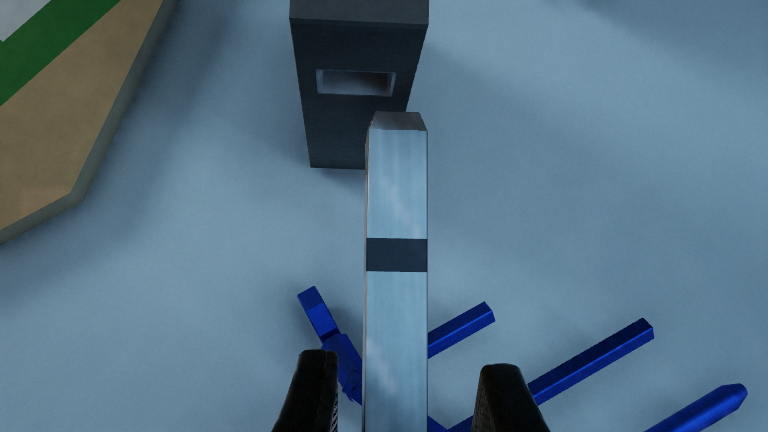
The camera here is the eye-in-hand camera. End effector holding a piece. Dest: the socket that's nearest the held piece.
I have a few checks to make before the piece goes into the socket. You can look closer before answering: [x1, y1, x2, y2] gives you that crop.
[240, 20, 600, 380]
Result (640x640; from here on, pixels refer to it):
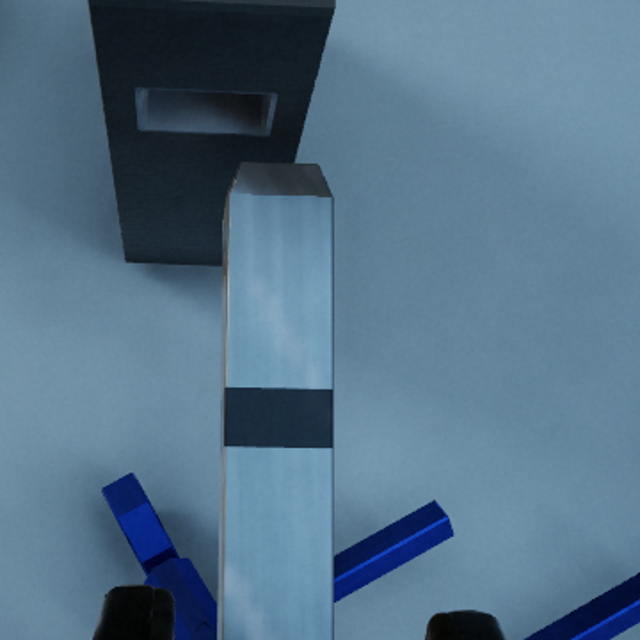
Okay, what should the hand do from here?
Move the piece 0.0076 m left and 0.0083 m closer to the camera. Then guide it straight in.
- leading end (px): (276, 173)
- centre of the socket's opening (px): (205, 112)
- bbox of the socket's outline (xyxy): [140, 89, 271, 134]
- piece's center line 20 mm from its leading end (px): (275, 358)
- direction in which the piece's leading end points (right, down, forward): [0.01, -0.98, 0.18]
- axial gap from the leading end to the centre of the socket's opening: 0.0037 m
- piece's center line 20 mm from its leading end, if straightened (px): (271, 358)
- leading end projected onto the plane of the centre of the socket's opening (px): (277, 139)
